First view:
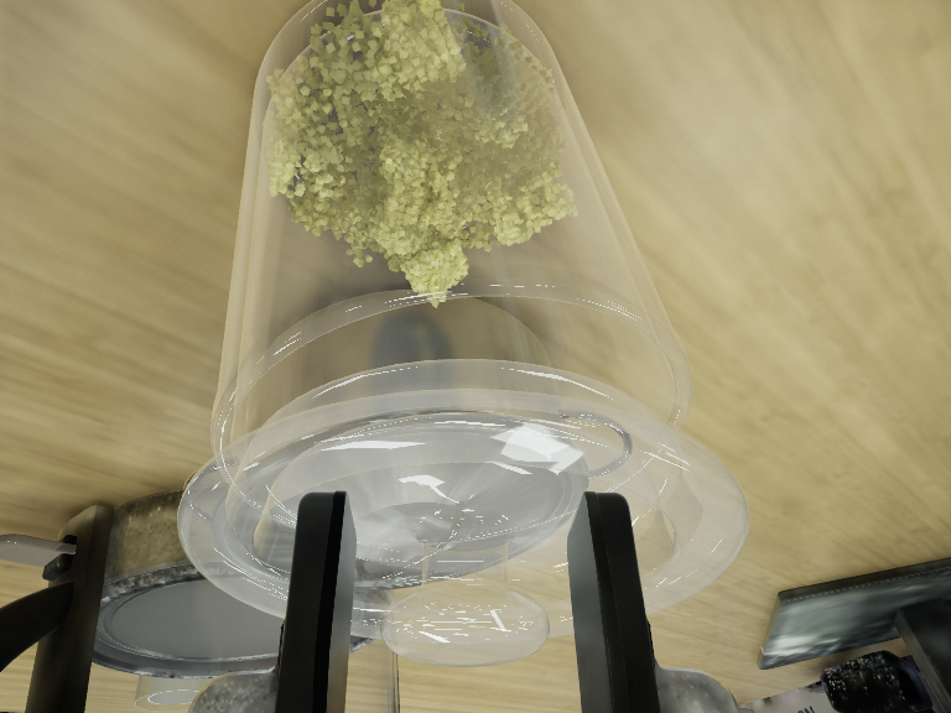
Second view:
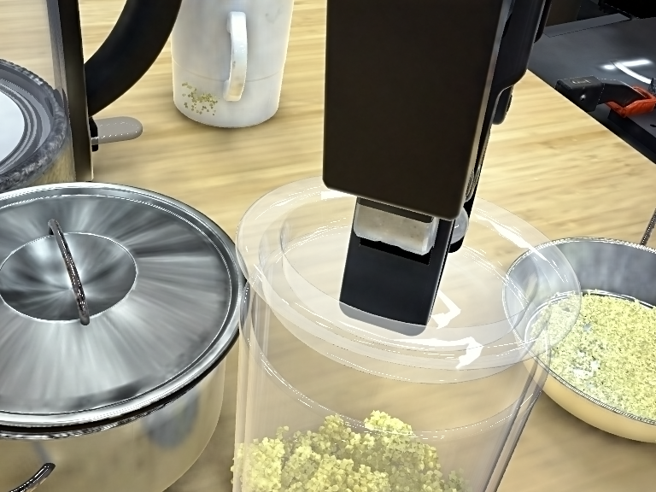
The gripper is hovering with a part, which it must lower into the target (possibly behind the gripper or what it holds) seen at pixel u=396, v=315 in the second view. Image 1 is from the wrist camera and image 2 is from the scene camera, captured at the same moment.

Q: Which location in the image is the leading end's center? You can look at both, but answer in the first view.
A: [465, 480]

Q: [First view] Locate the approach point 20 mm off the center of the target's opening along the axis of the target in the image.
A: [475, 551]

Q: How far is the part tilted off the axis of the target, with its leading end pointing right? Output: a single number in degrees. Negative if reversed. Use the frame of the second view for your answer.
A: 0

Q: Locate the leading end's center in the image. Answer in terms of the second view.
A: [398, 297]

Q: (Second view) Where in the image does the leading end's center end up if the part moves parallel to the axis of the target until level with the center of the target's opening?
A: [395, 315]

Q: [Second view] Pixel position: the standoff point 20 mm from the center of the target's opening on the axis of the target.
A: [409, 258]

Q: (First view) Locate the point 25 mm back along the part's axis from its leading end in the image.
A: [465, 622]

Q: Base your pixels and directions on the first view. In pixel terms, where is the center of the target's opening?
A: [460, 448]

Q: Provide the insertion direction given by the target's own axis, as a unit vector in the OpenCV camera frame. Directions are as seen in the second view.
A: [-0.12, 0.79, 0.60]

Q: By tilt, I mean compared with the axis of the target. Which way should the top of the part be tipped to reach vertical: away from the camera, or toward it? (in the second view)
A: toward

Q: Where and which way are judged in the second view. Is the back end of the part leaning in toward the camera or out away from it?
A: away

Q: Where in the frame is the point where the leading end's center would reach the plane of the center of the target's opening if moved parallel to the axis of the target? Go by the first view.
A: [460, 449]

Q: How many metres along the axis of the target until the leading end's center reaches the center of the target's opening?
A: 0.006 m
